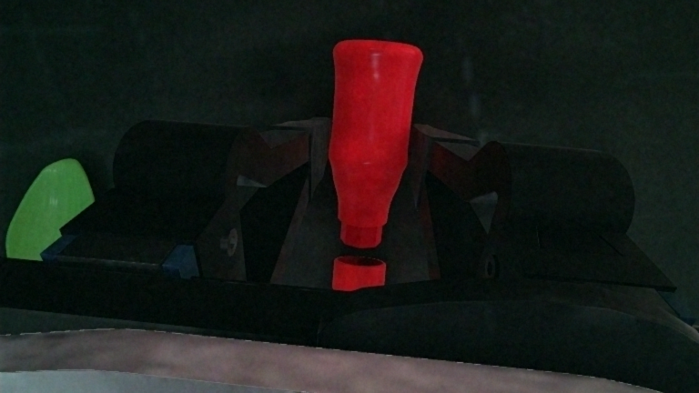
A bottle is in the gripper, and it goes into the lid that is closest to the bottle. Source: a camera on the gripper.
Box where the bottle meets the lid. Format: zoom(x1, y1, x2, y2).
zoom(250, 100, 440, 290)
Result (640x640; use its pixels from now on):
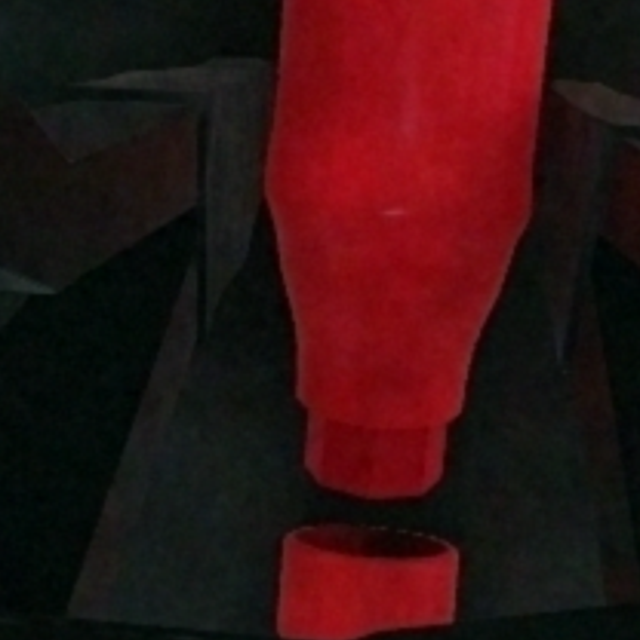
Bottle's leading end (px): (372, 471)
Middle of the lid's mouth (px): (371, 541)
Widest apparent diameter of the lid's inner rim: 148 px
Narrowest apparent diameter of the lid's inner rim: 29 px
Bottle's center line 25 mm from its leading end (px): (392, 263)
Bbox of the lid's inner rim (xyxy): [298, 526, 445, 558]
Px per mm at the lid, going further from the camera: 1.7
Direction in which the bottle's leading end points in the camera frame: [-0.08, 0.95, 0.29]
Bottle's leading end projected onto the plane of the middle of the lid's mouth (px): (366, 541)
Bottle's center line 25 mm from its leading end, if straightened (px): (390, 257)
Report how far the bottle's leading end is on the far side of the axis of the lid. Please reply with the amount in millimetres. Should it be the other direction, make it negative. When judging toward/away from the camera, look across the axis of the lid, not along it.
0
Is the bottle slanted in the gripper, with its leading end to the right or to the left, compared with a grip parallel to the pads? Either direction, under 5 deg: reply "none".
none
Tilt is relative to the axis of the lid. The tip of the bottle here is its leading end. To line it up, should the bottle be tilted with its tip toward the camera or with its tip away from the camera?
Tilt it 15° with its tip toward the camera.
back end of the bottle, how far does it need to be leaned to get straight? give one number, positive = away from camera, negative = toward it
+15°
